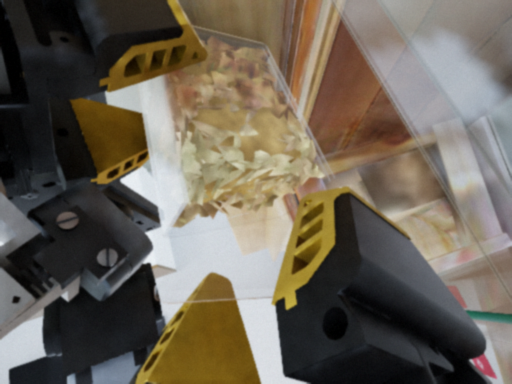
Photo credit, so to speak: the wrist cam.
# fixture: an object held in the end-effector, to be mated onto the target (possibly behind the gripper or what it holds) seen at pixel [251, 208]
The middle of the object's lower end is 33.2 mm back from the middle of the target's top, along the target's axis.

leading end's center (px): (268, 261)
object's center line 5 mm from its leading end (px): (272, 271)
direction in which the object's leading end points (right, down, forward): [-0.29, -0.77, 0.56]
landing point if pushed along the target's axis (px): (248, 201)

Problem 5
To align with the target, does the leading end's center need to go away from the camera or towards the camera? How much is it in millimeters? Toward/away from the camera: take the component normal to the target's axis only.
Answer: 14 mm away

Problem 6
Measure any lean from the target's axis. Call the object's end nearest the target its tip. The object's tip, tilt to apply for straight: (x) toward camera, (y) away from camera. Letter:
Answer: x

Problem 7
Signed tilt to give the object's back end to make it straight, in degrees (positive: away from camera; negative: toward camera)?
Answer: +15°

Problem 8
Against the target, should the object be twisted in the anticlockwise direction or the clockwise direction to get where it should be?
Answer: anticlockwise

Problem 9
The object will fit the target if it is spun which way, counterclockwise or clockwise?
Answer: counterclockwise
